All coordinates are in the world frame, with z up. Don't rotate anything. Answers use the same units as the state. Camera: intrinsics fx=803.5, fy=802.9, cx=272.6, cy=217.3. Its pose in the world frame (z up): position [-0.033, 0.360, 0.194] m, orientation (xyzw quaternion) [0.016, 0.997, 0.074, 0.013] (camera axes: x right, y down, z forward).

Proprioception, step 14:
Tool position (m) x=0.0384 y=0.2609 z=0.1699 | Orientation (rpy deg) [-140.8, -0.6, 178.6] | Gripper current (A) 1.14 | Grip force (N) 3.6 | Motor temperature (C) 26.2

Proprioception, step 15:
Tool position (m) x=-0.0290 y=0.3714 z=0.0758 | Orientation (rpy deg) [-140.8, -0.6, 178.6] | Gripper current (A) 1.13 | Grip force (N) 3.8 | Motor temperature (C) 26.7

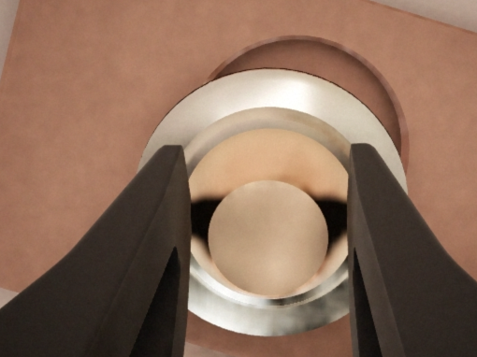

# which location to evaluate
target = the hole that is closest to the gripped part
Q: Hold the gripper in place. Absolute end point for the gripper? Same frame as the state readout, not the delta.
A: x=-0.0290 y=0.3714 z=0.0758

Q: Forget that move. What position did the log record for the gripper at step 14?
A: x=0.0384 y=0.2609 z=0.1699
